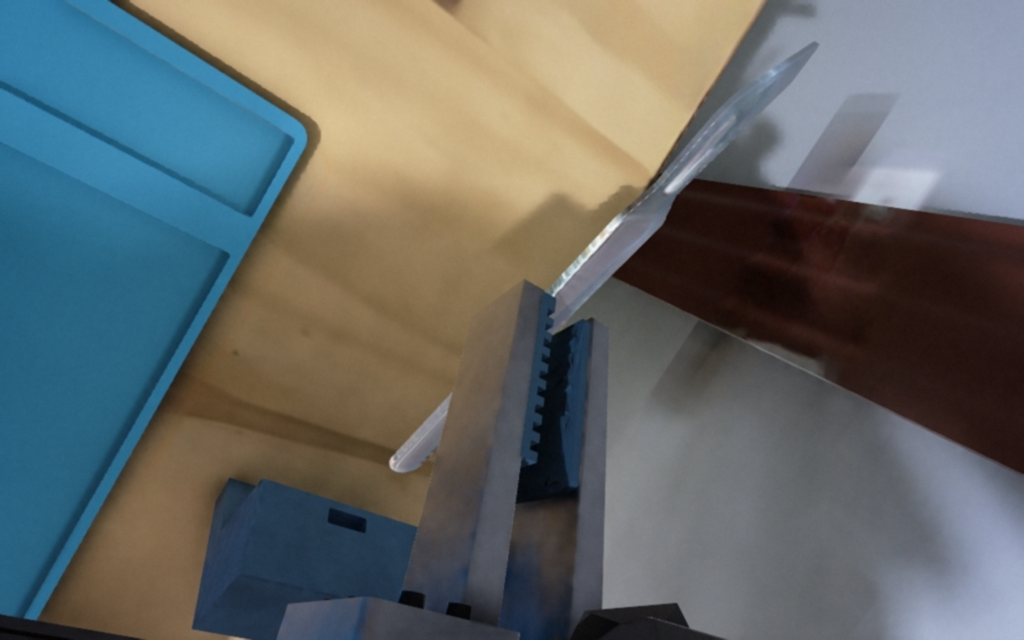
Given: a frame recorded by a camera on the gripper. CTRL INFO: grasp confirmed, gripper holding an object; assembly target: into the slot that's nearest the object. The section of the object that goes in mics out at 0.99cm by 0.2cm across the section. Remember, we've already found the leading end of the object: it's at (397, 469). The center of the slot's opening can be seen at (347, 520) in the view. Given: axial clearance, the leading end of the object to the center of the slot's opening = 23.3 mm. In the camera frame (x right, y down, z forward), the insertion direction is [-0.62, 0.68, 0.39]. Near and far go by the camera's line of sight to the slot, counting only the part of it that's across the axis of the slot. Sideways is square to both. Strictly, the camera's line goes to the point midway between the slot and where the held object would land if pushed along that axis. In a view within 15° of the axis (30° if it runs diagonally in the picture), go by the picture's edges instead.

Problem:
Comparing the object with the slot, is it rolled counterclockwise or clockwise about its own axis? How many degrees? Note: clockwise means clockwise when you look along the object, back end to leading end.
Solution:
Counterclockwise, 8°
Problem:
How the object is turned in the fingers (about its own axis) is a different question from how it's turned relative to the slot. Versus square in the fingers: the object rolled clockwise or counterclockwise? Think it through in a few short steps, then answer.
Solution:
Across its leading end, its midline runs from (387, 467) to (406, 471)
Square in the fingers, that would run from (387, 466) to (406, 473)
So it's rolled about 10° counterclockwise
So: Counterclockwise
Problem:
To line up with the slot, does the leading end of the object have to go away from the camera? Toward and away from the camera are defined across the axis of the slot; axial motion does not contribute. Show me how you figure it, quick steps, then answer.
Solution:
Leading end at (397, 469), slot at (347, 520)
Gap along the axis ≈ 23.3 mm
Pushed straight in, it lands at (359, 510)
Its miss has a component of 15.0 px away from the camera
Scale that way ≈ 2.47 px/mm
Offset = 15.0 / 2.47 = 6.1 mm
So: No
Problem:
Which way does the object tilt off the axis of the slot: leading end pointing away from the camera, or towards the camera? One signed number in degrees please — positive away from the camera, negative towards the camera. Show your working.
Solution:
If it were straight, the object would be seen about 49° from end-on
It's seen about 43° from end-on
Its back end leans 49 - 43 = 6° towards the camera, so its leading end points away from the camera
So: 6
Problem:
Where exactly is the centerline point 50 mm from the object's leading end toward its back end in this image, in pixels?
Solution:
(489, 374)
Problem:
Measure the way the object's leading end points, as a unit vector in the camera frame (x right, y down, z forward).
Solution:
[-0.60, 0.64, 0.48]
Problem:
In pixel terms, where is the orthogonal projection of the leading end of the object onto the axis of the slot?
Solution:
(386, 478)
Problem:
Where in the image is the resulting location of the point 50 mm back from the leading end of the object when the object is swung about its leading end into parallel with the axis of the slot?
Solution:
(494, 365)
